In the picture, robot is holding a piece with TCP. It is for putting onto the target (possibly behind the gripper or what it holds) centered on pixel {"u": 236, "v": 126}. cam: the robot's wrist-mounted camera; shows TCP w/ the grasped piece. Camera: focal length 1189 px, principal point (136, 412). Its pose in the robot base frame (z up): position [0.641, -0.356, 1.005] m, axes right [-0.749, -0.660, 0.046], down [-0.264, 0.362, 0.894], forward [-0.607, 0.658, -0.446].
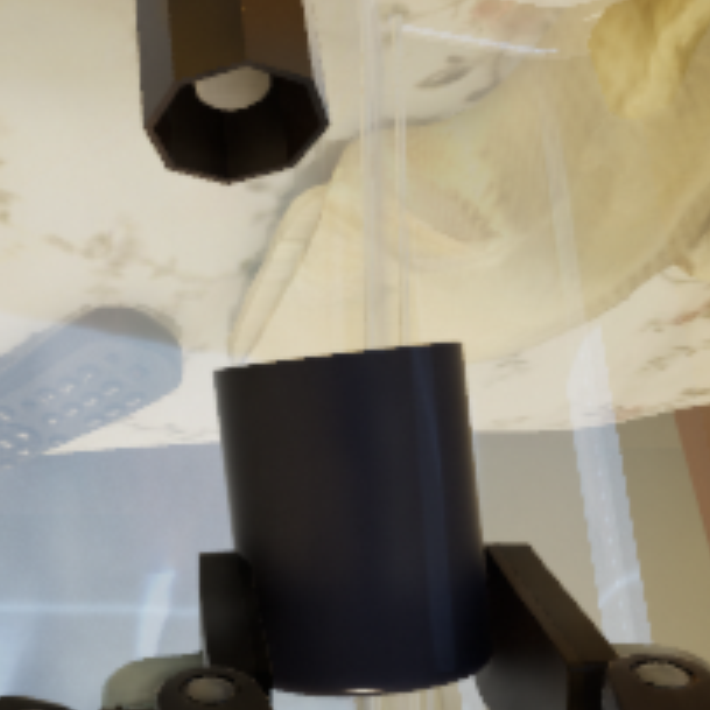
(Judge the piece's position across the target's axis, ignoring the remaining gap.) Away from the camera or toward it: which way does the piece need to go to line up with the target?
toward

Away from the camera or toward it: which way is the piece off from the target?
away

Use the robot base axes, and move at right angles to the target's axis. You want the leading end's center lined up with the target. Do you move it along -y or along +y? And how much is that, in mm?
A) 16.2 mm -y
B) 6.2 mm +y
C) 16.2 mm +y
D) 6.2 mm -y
B

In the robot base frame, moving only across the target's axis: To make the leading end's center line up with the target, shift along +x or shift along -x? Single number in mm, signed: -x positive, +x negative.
-8.4

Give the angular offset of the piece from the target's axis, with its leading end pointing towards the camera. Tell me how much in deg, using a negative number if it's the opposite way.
+27

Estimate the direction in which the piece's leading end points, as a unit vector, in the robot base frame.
[0.35, -0.29, -0.89]

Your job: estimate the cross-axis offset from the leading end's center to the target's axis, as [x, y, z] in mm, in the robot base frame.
[8.4, 6.2, 0.0]

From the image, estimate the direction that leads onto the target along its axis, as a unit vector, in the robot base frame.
[0.00, 0.00, -1.00]
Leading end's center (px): (335, 356)
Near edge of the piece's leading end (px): (338, 353)
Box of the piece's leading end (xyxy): [212, 341, 462, 370]
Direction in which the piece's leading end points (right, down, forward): [-0.11, -0.99, -0.01]
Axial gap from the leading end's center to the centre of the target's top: 40.5 mm
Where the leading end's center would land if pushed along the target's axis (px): (303, 128)
